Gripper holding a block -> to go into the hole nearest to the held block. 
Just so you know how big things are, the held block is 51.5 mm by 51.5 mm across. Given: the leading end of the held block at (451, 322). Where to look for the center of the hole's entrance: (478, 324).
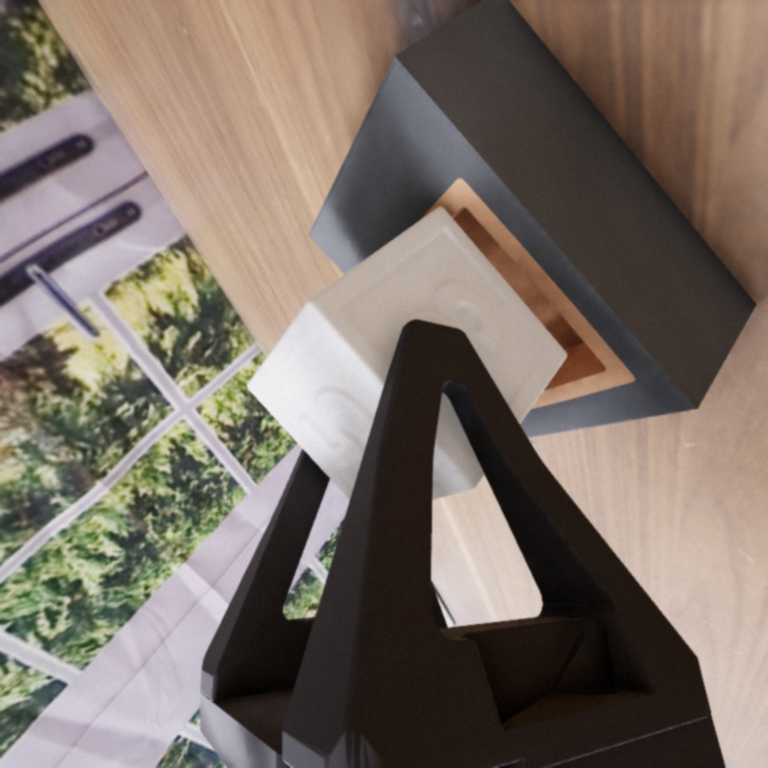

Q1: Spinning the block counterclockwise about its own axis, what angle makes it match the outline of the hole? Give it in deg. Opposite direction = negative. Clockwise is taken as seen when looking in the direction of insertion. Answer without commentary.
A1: -1.1
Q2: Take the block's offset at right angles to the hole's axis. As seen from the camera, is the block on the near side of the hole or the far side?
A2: near
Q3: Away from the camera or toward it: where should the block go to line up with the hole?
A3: Away from it
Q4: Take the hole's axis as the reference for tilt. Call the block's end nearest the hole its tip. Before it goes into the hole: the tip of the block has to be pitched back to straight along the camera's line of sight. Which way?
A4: Toward the lens
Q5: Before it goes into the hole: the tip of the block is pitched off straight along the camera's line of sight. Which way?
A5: Away from the lens
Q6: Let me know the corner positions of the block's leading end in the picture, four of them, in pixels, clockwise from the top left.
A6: (443, 202), (570, 353), (456, 410), (358, 298)
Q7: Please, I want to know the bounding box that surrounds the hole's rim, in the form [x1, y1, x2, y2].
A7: [380, 202, 610, 406]
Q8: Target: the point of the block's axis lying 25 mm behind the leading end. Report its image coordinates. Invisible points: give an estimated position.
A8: (403, 369)
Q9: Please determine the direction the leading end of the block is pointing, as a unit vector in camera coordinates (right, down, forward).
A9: [0.59, -0.58, 0.57]
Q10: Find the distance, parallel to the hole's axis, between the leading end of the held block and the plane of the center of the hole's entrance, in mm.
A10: 7 mm
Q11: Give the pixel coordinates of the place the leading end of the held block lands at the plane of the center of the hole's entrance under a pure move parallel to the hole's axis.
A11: (464, 307)
